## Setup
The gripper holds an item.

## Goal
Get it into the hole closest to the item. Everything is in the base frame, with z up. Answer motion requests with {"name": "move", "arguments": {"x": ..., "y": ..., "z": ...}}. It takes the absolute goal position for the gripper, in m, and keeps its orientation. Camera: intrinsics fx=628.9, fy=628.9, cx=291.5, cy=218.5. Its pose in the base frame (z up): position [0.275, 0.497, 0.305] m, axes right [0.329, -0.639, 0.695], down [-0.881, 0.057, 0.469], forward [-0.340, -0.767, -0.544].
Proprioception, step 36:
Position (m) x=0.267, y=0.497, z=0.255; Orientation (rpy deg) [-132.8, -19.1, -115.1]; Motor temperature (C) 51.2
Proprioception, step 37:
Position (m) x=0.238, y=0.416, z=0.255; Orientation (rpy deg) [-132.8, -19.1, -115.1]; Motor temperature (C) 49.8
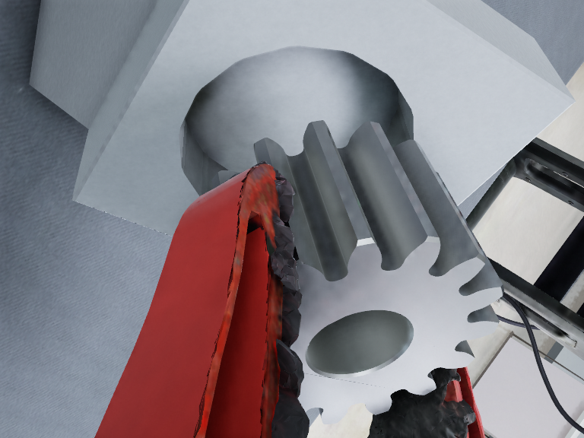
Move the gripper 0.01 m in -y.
{"name": "move", "arguments": {"x": 0.238, "y": 0.406, "z": 0.255}}

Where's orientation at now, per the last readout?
[-132.8, -19.1, -115.1]

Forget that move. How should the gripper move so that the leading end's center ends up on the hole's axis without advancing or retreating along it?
{"name": "move", "arguments": {"x": 0.236, "y": 0.417, "z": 0.254}}
